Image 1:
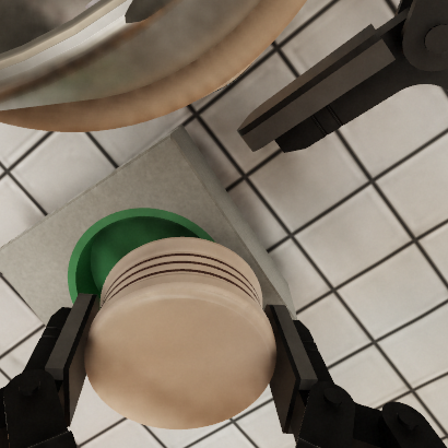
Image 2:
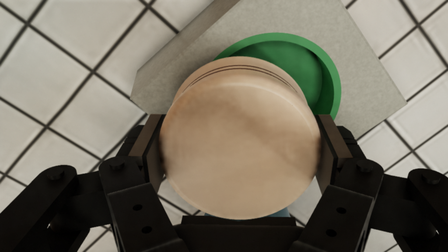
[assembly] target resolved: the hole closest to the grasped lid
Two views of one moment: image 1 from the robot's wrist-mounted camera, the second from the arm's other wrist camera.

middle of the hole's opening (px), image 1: [149, 287]
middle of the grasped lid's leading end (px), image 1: [182, 305]
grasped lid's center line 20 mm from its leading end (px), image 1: [181, 343]
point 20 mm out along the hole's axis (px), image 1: [138, 313]
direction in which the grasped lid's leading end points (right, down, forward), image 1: [-0.04, -0.39, 0.92]
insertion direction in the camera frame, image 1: [0.08, -0.26, 0.96]
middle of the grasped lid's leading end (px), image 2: [239, 124]
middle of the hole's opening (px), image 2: [268, 105]
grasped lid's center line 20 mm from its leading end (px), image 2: [239, 144]
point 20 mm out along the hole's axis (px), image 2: [277, 126]
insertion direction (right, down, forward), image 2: [-0.10, -0.52, 0.85]
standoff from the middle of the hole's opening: 13.1 mm
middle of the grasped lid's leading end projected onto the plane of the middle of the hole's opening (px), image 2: [235, 110]
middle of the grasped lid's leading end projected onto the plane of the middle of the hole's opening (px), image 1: [186, 288]
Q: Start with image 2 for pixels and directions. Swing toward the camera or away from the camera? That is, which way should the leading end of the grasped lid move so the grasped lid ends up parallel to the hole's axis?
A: toward
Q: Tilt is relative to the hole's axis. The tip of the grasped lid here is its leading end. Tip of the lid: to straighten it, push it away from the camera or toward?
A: Toward
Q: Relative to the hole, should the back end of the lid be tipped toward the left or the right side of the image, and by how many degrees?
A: Toward the right side, 5.1 degrees
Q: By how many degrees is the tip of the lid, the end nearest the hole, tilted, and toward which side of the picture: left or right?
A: 5.1° to the right
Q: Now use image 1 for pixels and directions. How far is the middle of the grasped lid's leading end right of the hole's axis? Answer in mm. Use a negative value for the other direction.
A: 15.6
